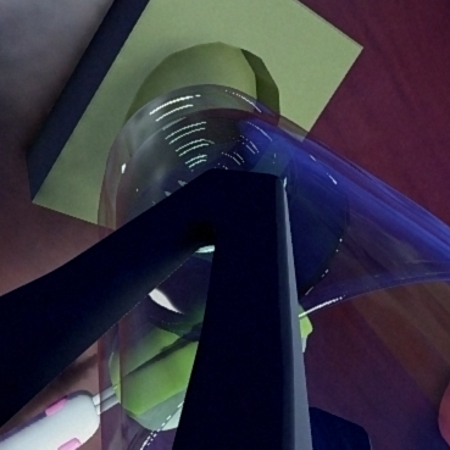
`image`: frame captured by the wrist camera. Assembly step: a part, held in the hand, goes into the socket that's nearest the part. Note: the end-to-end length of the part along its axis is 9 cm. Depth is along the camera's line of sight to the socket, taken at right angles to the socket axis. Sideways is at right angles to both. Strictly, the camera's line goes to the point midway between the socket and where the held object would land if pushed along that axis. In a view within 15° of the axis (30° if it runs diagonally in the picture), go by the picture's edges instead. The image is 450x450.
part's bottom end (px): (193, 164)
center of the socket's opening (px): (205, 122)
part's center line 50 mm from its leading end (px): (254, 277)
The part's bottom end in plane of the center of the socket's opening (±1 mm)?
no
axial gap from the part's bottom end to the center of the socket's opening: 26.6 mm
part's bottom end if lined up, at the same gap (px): (237, 154)
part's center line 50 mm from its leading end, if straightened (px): (275, 266)
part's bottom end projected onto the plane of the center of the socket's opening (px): (167, 131)
